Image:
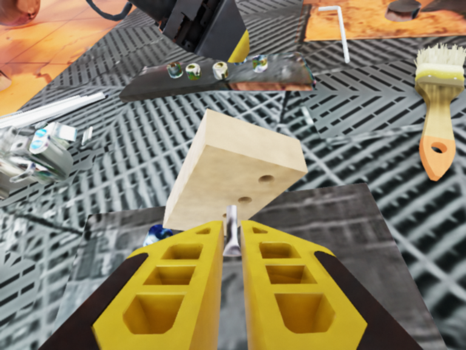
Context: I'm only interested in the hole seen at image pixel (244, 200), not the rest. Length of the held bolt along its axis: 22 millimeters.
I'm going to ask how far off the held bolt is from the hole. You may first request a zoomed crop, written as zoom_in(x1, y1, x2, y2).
zoom_in(170, 190, 280, 300)
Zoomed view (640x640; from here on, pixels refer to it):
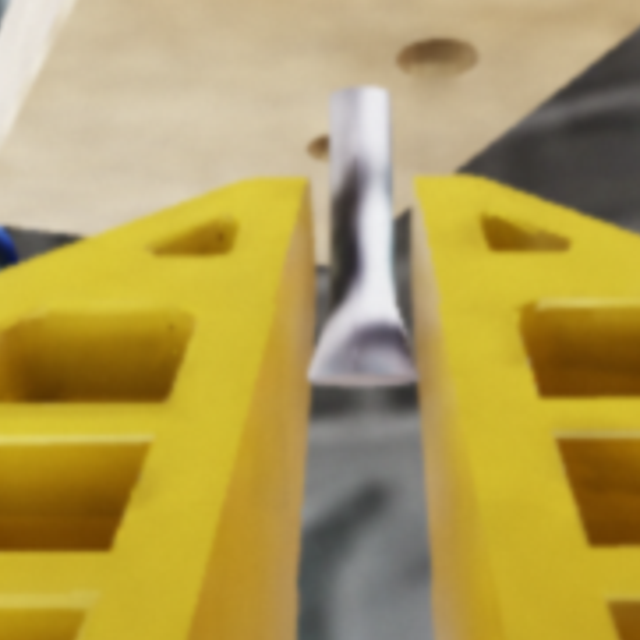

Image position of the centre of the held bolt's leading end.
x=359, y=96

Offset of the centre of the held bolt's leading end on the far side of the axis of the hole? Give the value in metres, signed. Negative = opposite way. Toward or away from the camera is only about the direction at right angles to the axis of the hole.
-0.0086

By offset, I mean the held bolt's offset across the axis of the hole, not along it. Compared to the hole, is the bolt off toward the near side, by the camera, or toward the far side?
Toward the near side, 8.6 mm.

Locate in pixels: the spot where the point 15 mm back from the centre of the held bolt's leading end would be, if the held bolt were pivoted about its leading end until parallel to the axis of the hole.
x=364, y=276

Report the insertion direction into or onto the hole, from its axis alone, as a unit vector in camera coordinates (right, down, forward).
[-0.03, -0.82, 0.57]

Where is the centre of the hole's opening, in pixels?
x=437, y=59

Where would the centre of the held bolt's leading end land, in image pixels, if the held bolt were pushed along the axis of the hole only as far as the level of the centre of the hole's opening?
x=357, y=16

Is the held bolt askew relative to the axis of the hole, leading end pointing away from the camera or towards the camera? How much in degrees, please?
7.9° towards

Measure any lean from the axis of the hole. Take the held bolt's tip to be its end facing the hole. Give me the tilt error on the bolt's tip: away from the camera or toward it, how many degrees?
Toward the camera, 7.9°

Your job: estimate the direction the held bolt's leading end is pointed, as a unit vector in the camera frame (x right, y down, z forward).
[-0.01, -0.89, 0.45]

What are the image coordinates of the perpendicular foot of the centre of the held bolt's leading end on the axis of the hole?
x=442, y=136

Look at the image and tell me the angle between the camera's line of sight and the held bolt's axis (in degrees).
72.0

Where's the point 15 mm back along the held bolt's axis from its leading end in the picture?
x=361, y=283

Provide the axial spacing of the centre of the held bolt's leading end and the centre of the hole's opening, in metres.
0.0076

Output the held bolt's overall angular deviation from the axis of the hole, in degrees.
8.0
